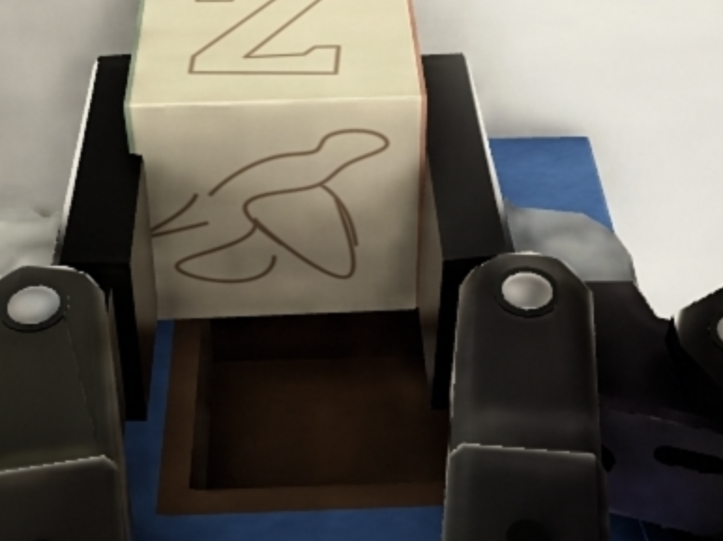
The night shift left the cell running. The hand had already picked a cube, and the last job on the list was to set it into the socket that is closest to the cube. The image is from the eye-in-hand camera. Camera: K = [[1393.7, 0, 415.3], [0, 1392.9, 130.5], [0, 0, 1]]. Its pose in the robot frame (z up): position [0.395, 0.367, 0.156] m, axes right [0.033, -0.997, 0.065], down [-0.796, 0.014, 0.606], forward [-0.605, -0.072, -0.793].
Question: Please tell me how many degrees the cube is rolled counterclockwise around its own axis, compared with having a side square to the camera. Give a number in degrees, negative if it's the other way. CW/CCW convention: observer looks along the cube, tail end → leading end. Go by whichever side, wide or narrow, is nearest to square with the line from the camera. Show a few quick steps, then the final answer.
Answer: Across its leading end, its midline runs from (159, 236) to (410, 227)
Square to the camera, that would run from (159, 238) to (410, 225)
So it's rolled about 1° clockwise
=> -1
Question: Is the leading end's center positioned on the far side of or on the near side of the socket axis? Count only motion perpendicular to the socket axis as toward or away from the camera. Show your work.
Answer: Leading end at (286, 231), socket at (354, 362)
Gap along the axis ≈ 7.2 mm
Pushed straight in, it lands at (287, 275)
Its miss has a component of 89.0 px to the far side
Scale that way ≈ 5.9 px/mm
Offset = 89.0 / 5.9 = 15.1 mm
=> far side
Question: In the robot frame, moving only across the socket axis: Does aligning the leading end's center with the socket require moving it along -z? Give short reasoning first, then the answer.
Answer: Move right ≈ 7.9 mm, along [0.00, -1.00, 0.00]
Move to the far side ≈ -15.1 mm, along [0.00, 0.00, -1.00]
z: 7.9 × 0.0 + -15.1 × -1.0 = 15.1 mm
=> no
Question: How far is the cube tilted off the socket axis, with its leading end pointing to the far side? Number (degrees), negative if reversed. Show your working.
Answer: If it were straight, the cube would be seen about 49° from end-on
It's seen about 50° from end-on
Its tail end leans 50 - 49 = 1° to the far side, so its leading end points to the near side
=> -1
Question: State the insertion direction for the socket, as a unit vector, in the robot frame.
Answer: [-1.00, 0.00, 0.00]
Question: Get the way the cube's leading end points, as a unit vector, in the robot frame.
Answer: [-1.00, -0.01, 0.02]
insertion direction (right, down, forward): [-0.03, 0.80, 0.61]
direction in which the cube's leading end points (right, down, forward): [-0.02, 0.81, 0.59]
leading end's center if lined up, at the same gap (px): (354, 318)
